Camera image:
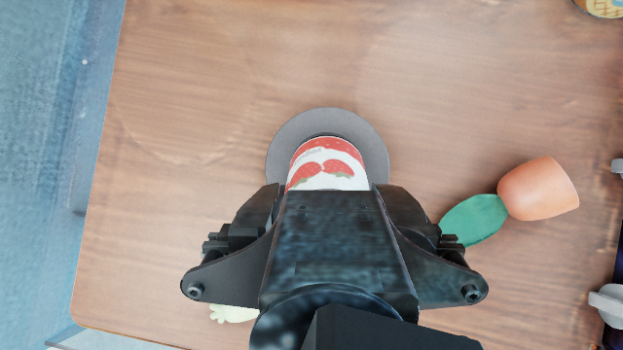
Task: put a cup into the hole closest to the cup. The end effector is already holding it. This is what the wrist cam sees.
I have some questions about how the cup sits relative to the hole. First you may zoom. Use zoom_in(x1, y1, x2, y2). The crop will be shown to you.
zoom_in(250, 80, 410, 240)
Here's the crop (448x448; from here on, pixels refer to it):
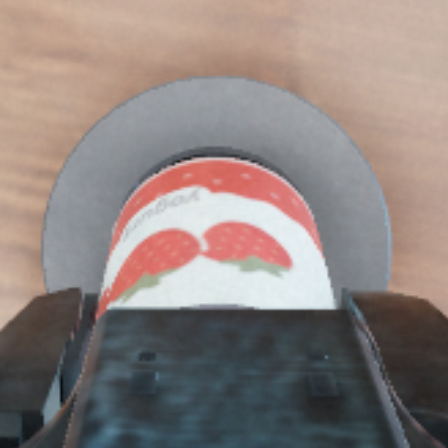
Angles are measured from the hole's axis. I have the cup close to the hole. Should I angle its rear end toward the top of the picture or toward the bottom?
Top
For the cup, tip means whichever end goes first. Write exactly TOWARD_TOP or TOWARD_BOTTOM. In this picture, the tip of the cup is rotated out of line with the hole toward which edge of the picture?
TOWARD_TOP
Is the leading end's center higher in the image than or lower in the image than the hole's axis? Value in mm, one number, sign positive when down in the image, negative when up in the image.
0.1
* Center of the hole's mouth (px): [214, 249]
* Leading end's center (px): [215, 249]
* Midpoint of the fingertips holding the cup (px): [216, 344]
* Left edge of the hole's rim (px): [111, 249]
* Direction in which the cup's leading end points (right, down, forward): [0.03, -0.49, 0.87]
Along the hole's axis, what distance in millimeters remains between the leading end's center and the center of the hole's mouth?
Can't tell exactly when looking along the axis: probably 0 to 20 mm. A look from the side would help.
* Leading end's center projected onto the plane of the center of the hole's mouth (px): [215, 250]
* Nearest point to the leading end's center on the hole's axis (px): [213, 249]
